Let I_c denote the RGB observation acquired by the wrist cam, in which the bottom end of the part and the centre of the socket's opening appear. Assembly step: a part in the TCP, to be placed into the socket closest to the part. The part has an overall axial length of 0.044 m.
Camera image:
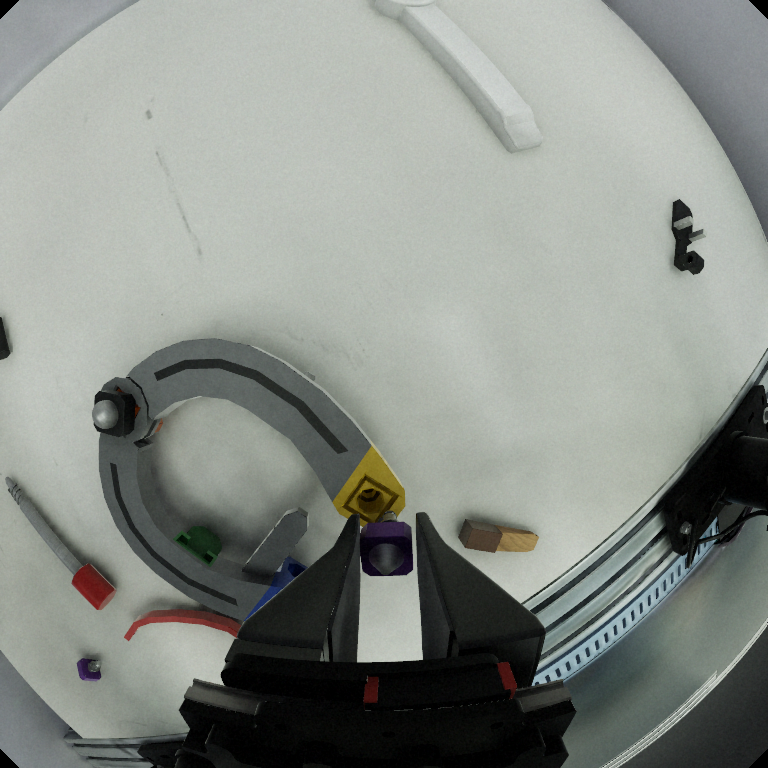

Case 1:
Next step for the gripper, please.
Swing the part's tail end 10° right and 7° closer to the camera, pivoting on its leading end. Shift the part 7.8 mm left and 8.0 mm closer to the camera. Then guide it straight in.
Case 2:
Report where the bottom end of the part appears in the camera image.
x=389, y=514
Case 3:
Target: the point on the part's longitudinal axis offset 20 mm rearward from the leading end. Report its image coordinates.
x=387, y=537
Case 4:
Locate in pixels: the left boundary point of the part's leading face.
x=383, y=515
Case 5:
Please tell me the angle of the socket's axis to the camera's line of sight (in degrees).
21
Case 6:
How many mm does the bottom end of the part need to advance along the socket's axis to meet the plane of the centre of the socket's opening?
2.2 mm
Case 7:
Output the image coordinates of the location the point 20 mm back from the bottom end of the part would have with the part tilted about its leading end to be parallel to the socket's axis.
x=394, y=531
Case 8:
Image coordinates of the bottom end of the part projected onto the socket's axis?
x=370, y=502
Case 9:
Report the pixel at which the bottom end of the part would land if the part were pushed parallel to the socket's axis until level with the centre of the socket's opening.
x=389, y=512
